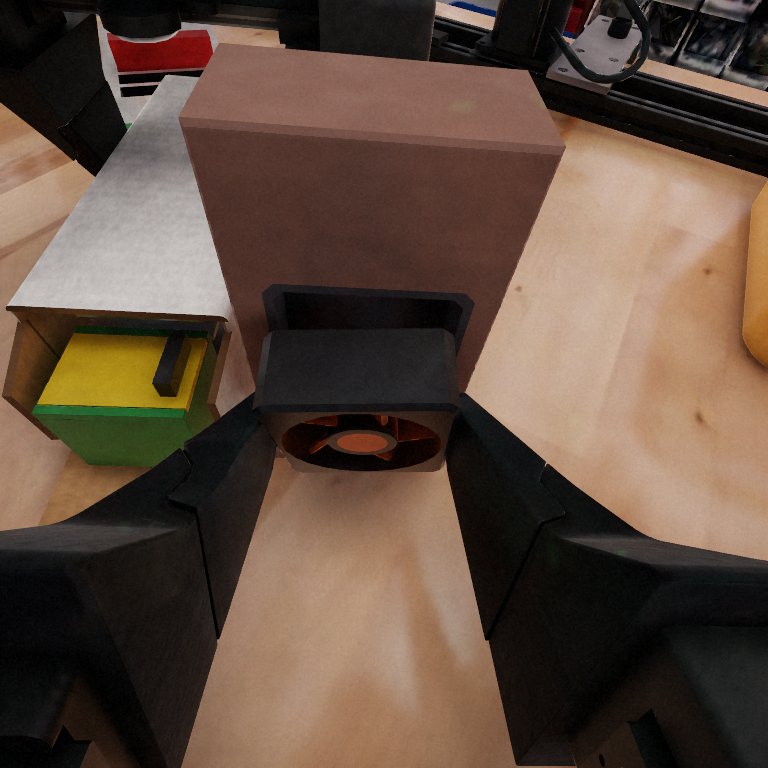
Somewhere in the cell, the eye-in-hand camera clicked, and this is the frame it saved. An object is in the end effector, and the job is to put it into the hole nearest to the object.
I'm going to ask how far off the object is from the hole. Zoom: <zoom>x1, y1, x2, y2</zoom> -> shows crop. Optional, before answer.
<zoom>240, 200, 560, 520</zoom>
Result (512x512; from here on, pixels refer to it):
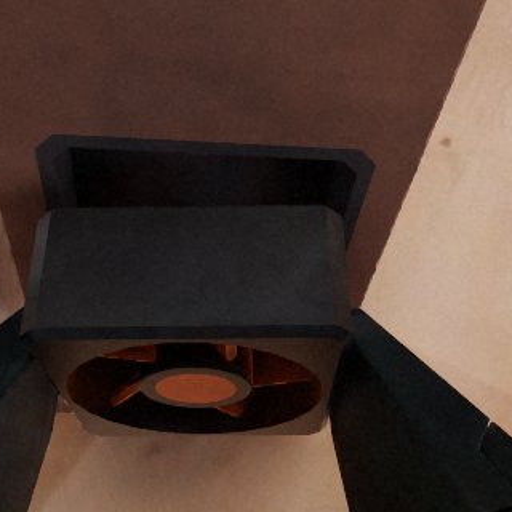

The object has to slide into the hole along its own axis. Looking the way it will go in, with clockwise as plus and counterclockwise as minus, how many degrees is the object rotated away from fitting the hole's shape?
-6°

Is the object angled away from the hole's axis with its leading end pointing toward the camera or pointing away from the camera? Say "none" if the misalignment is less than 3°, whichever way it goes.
toward

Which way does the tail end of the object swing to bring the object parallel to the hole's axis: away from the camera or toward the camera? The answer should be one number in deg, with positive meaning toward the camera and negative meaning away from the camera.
7

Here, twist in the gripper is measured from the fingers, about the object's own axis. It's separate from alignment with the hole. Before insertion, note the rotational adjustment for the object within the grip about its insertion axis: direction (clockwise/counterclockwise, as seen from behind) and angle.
Clockwise, 7°

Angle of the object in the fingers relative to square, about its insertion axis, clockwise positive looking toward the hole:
-7°
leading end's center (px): (199, 278)
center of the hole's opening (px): (201, 251)
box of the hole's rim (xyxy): [50, 146, 361, 326]
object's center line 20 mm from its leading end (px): (195, 395)
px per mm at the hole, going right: 6.1
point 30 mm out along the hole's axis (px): (199, 418)
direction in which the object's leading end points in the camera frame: [0.00, -0.88, 0.48]
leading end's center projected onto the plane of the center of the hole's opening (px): (199, 253)
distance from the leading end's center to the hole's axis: 1 mm
